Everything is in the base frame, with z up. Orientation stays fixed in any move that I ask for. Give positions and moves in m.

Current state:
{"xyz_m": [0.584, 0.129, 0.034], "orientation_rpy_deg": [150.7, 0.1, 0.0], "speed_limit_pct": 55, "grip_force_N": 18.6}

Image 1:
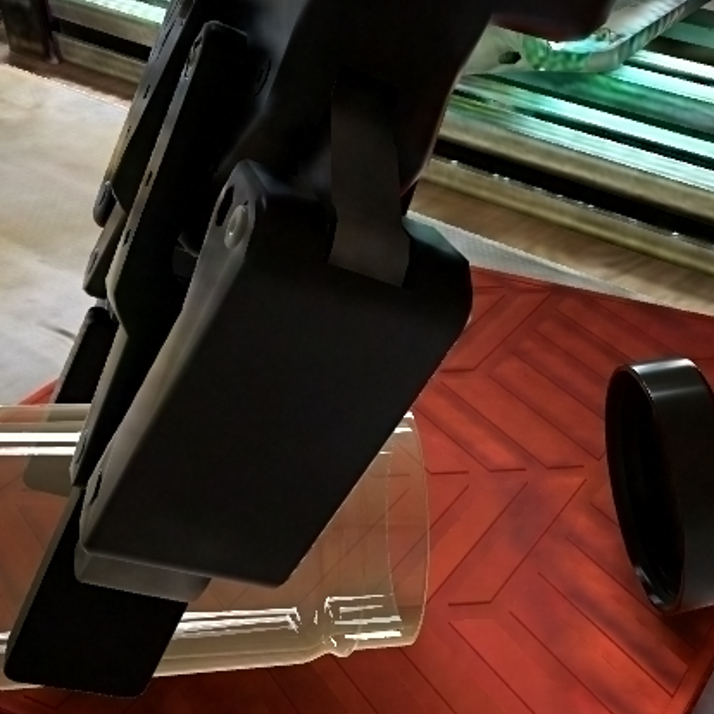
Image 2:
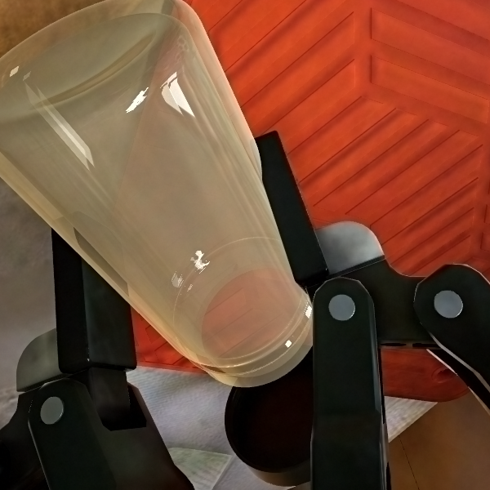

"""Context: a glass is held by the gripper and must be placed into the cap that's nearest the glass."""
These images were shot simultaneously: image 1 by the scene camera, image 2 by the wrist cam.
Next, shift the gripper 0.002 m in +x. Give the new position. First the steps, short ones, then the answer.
Now at [0.584, 0.129, 0.034]
Move by [0.002, 0.000, 0.000]
x: 0.584 + 0.002 = 0.586
y: 0.129 + 0.000 = 0.129
z: 0.034 + 0.000 = 0.034
=> [0.586, 0.129, 0.034]
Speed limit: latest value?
55%
